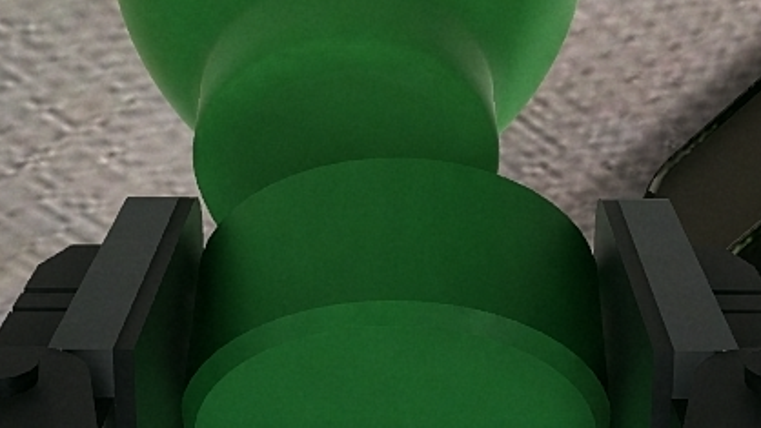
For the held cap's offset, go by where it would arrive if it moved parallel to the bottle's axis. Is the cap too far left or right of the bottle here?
right

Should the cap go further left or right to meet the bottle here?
left

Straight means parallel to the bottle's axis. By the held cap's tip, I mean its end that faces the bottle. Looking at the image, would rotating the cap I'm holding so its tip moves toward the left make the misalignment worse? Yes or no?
No

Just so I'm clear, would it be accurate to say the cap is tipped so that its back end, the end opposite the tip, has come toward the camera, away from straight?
No

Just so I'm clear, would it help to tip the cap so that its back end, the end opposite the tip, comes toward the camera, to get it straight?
Yes
